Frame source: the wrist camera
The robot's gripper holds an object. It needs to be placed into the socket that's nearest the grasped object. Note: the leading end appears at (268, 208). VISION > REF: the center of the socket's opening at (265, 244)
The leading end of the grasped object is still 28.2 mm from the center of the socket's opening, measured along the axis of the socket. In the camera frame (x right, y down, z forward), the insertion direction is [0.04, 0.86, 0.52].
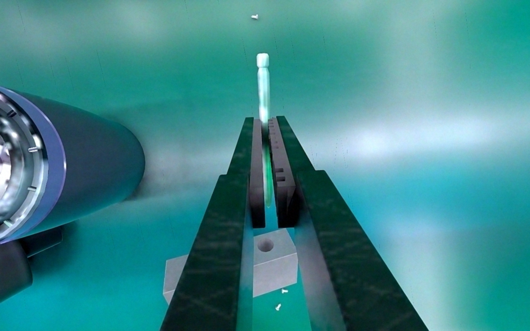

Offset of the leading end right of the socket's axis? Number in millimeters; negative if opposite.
2.7
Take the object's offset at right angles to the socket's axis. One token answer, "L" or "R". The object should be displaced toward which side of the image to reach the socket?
L
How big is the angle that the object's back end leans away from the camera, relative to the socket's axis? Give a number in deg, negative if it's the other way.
10
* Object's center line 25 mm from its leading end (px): (266, 162)
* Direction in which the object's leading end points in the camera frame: [0.04, 0.94, 0.35]
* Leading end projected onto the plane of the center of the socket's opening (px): (270, 245)
